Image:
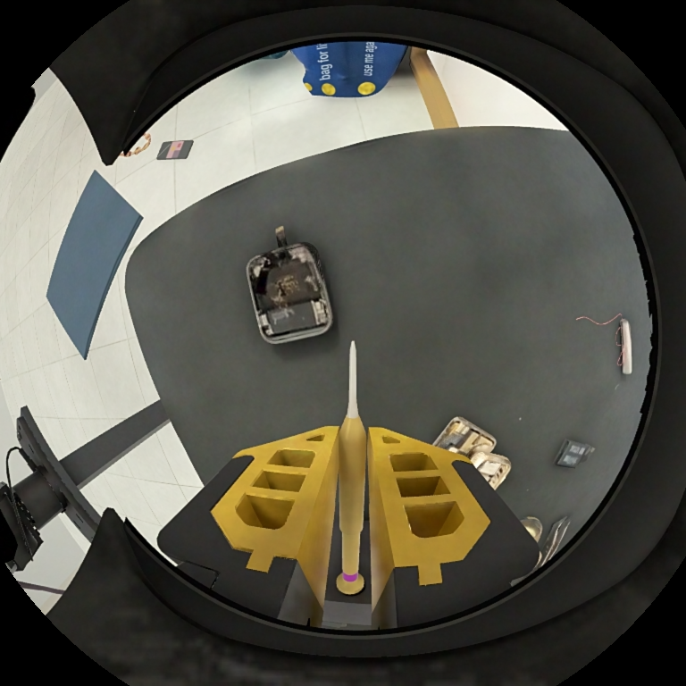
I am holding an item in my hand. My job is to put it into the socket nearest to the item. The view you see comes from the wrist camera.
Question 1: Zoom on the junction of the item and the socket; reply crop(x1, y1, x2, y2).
crop(300, 530, 410, 640)
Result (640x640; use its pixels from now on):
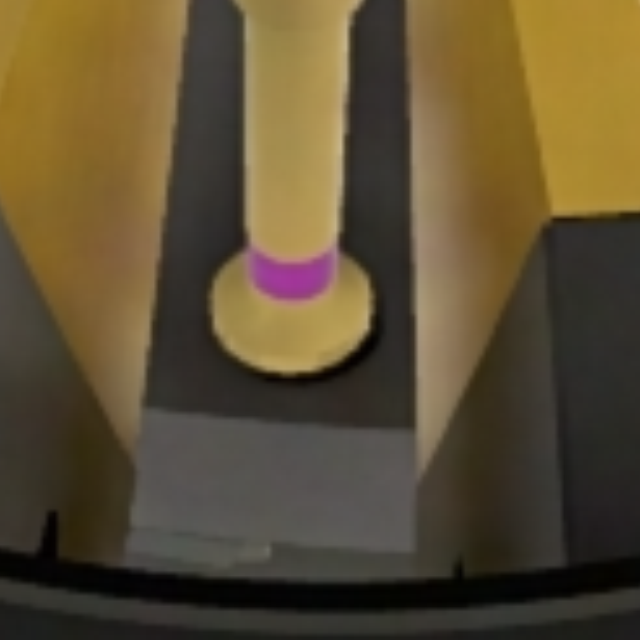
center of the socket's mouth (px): (304, 321)
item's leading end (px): (290, 317)
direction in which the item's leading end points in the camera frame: [0.00, 0.99, 0.15]
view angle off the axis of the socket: 31.2°
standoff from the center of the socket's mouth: 7.4 mm
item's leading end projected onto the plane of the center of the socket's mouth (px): (302, 352)
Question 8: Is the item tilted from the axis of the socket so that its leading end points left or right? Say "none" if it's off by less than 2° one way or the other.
left
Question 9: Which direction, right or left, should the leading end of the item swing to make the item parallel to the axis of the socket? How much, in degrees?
9.1° right
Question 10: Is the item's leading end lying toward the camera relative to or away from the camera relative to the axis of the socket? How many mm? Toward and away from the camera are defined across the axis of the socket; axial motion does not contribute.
3.7 mm toward
